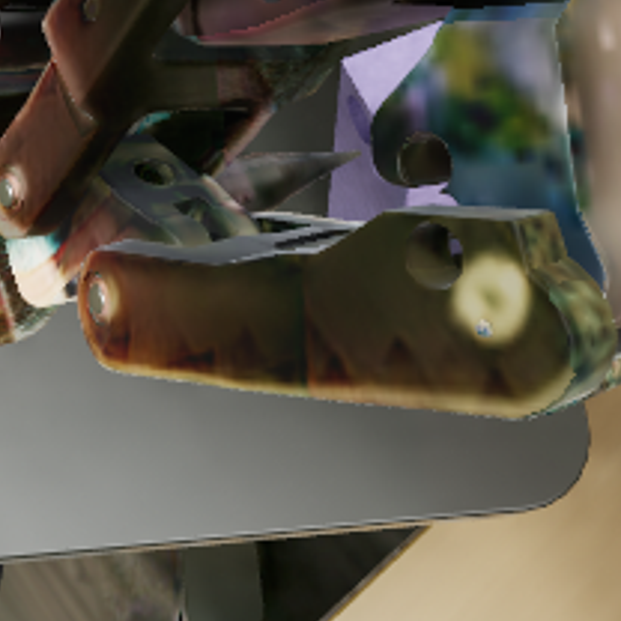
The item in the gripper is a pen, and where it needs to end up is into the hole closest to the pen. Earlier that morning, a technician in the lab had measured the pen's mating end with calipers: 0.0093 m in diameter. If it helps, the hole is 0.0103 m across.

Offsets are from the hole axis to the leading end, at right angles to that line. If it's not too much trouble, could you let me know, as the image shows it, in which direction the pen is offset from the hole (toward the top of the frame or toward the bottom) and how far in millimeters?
Toward the bottom of the frame, 6 mm
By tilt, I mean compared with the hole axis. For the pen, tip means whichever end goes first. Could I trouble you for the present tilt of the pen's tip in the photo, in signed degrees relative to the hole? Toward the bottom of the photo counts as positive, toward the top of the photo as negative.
+5°
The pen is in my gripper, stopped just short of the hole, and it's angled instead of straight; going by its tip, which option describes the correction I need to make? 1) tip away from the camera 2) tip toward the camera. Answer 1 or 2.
2
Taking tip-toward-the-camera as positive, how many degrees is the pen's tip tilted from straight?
-20 degrees
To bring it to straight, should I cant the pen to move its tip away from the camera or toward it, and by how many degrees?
Tip toward the camera, 20°
